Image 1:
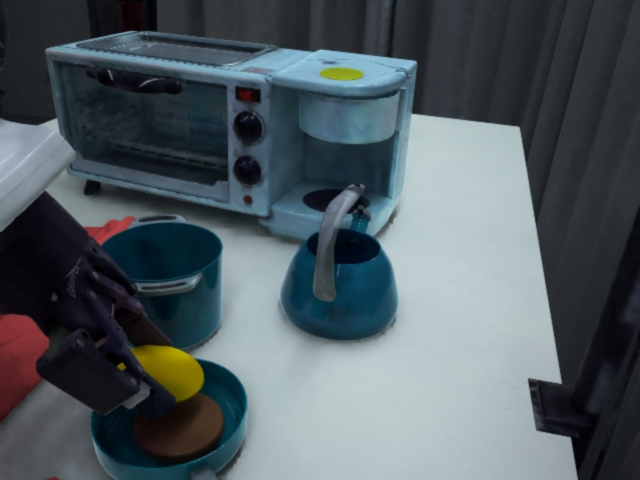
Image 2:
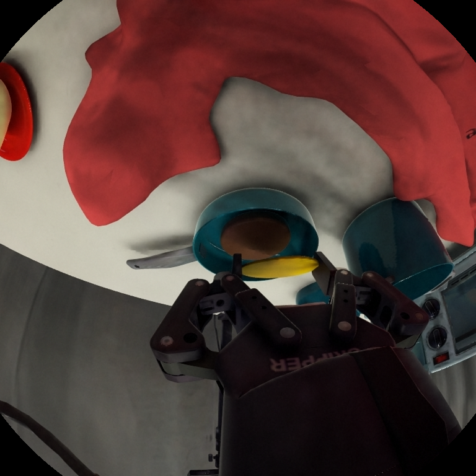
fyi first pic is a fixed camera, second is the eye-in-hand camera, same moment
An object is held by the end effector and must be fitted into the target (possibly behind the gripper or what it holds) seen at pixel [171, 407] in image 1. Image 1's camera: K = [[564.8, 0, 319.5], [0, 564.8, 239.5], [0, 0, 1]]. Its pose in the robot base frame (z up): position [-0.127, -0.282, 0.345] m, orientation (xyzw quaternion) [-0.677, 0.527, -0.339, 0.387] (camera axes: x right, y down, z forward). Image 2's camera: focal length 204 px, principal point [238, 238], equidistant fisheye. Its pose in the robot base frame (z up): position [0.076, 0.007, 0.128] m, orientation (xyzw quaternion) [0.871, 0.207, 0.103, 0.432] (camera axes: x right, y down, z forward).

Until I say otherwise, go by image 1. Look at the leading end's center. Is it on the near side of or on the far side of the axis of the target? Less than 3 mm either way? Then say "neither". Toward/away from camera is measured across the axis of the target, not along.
Far side
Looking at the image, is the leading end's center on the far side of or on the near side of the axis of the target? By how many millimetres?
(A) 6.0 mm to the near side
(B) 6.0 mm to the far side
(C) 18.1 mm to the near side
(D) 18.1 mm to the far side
D
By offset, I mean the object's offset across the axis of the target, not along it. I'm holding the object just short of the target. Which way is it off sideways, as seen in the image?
Left.
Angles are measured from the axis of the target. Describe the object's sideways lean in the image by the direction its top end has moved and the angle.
Right, 15°
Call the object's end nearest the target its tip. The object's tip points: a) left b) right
a
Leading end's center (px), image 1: [159, 374]
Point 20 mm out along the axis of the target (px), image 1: [169, 387]
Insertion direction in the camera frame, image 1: [-0.05, 0.88, 0.47]
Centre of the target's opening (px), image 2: [255, 253]
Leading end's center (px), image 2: [279, 267]
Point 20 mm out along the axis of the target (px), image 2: [257, 273]
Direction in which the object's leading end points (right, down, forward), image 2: [-0.01, -0.92, 0.38]
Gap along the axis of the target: 18.4 mm
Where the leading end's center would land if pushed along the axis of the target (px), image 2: [276, 248]
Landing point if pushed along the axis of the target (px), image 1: [161, 392]
